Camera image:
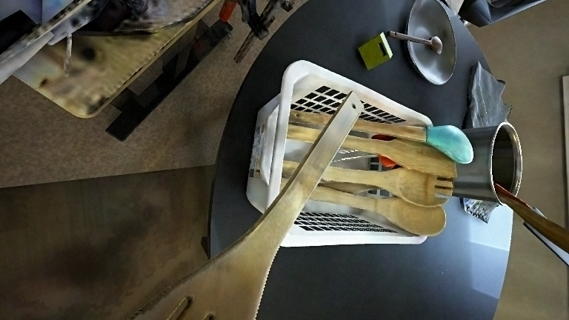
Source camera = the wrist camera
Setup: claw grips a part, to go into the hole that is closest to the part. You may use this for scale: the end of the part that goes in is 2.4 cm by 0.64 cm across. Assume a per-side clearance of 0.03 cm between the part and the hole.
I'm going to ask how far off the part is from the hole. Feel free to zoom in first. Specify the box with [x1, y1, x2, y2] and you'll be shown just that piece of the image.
[280, 0, 440, 160]
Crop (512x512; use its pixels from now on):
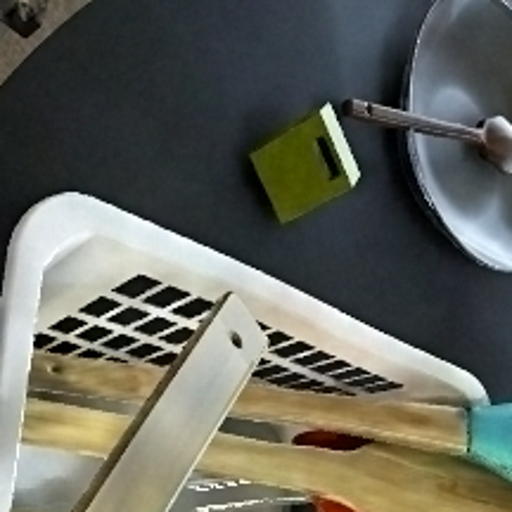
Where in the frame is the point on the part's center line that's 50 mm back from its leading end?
(196, 389)
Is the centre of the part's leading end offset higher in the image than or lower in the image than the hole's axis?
Lower
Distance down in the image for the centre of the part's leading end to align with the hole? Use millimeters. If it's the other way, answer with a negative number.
-6
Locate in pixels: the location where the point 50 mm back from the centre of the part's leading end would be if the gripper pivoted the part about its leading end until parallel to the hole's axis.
(205, 381)
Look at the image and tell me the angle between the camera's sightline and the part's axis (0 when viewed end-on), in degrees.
28.6°
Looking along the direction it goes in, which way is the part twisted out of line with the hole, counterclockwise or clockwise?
It's twisted 8.1° counterclockwise out of line.
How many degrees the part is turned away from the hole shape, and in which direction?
8.1° counterclockwise
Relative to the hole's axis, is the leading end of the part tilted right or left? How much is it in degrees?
Right, 2.8°
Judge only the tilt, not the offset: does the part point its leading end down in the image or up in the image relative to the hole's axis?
Up
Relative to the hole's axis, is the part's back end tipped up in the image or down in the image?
Down
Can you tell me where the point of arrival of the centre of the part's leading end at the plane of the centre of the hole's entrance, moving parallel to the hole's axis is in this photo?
(340, 172)
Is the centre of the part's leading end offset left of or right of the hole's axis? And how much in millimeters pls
Right, 9 mm
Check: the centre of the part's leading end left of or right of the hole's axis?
Right
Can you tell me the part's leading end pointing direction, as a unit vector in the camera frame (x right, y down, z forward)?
[0.50, -0.59, 0.63]
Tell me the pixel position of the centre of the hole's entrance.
(326, 158)
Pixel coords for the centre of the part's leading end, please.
(245, 319)
